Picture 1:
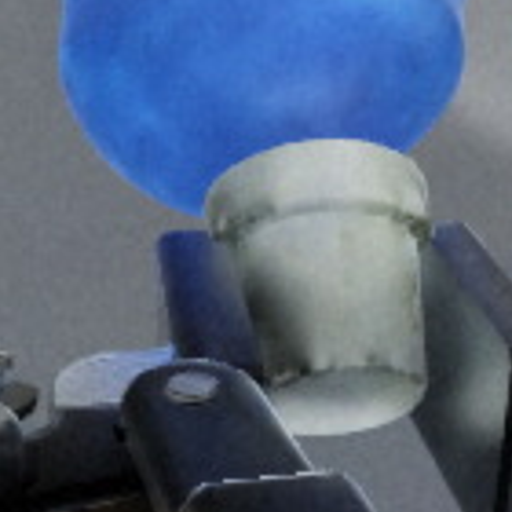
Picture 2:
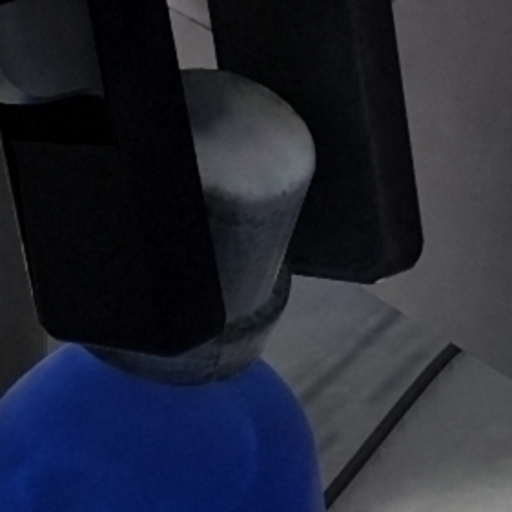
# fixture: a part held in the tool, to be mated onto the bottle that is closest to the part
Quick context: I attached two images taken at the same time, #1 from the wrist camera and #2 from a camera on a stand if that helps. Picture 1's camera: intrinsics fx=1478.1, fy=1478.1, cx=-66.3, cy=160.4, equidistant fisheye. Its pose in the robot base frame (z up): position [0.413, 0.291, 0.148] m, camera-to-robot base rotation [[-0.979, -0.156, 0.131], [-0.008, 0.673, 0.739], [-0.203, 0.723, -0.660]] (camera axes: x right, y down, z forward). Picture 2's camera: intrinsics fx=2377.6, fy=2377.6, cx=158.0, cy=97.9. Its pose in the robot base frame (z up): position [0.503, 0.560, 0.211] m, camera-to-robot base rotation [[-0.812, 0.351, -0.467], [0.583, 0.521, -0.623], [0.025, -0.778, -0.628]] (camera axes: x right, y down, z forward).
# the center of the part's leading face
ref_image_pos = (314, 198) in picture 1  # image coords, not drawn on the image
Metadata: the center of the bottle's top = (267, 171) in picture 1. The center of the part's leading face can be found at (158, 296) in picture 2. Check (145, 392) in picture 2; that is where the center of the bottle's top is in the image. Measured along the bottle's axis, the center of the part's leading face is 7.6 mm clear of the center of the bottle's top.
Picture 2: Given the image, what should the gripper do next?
Tilt the part's back end 14° left and 2° away from the camera, pivoting on its leading end. Move the part 6.9 mm towards the camera. Then push it straight on.
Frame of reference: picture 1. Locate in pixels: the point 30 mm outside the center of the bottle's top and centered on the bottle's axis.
(250, 379)
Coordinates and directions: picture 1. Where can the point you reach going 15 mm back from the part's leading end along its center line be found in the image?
(328, 318)
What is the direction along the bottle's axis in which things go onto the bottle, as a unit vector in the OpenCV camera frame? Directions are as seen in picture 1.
[0.20, -0.72, 0.66]
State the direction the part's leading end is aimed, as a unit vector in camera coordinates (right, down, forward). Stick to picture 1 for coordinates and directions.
[0.03, -0.85, 0.53]
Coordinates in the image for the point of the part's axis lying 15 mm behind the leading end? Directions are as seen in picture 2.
(198, 198)
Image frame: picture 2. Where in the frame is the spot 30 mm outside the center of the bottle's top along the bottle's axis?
(152, 179)
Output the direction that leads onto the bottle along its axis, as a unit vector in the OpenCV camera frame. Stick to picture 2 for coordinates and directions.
[-0.02, 0.78, 0.63]
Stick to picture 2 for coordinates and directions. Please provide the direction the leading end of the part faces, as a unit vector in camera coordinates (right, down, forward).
[-0.27, 0.72, 0.64]
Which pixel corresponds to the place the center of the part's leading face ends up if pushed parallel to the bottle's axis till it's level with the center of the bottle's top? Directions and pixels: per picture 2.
(156, 347)
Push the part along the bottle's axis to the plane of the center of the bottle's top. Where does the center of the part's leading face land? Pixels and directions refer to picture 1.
(316, 150)
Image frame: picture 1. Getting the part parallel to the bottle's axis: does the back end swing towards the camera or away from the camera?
Towards
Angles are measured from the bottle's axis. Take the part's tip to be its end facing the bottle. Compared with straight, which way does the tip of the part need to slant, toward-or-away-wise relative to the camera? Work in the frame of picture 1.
Away from the camera
